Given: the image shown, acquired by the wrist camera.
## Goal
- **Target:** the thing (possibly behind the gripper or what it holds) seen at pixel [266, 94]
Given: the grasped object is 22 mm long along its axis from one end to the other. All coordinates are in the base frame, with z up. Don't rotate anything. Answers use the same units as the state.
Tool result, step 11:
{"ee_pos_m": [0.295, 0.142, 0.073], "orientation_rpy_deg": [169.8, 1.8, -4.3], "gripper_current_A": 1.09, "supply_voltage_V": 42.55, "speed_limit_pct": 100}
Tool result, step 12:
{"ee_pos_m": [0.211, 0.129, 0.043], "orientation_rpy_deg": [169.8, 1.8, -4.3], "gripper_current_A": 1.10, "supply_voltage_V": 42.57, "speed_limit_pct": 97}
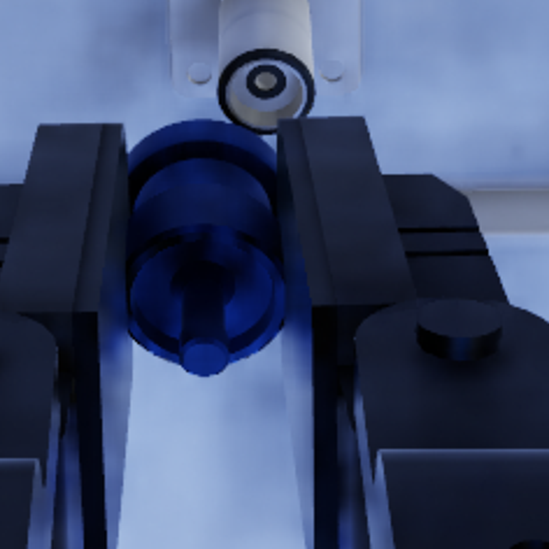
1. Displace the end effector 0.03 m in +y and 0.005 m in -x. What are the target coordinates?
[0.206, 0.159, 0.043]

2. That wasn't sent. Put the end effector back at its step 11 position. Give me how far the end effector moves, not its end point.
[0.084, 0.013, 0.030]

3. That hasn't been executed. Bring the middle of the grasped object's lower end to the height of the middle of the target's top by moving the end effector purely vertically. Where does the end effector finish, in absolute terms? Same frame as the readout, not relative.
[0.211, 0.129, 0.038]
